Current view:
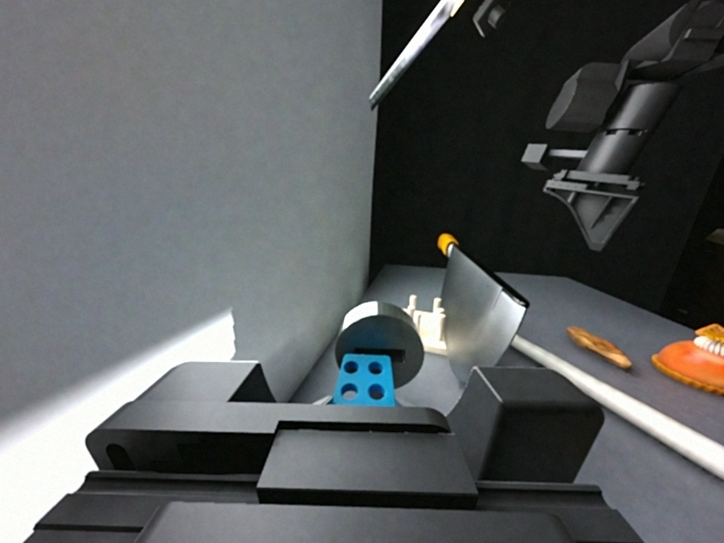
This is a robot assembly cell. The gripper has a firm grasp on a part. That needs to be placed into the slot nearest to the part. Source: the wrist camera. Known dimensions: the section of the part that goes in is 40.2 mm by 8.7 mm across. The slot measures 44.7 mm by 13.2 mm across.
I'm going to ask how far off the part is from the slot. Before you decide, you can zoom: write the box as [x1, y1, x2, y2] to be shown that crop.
[290, 300, 420, 430]
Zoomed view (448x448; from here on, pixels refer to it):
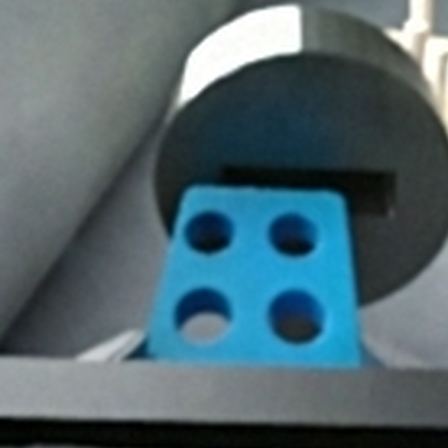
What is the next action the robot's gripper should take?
Swing the part's rear end 10° toward the viewer, pivoting on its leading end. Move the part 11 mm to the right. Then slide it straight in.
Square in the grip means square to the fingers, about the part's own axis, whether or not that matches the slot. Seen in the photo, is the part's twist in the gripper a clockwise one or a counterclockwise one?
It's a counterclockwise twist.
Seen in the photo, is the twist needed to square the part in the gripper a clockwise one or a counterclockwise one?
It's a clockwise twist.
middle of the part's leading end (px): (263, 200)
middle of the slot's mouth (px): (306, 191)
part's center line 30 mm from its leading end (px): (257, 314)
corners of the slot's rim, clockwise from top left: (217, 165), (396, 171), (394, 216), (218, 210)
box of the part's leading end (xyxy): [188, 185, 339, 215]
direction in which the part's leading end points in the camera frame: [0.06, -0.42, 0.90]
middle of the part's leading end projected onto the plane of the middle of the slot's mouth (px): (264, 189)
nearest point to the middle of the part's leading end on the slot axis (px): (306, 202)
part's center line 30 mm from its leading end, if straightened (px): (259, 295)
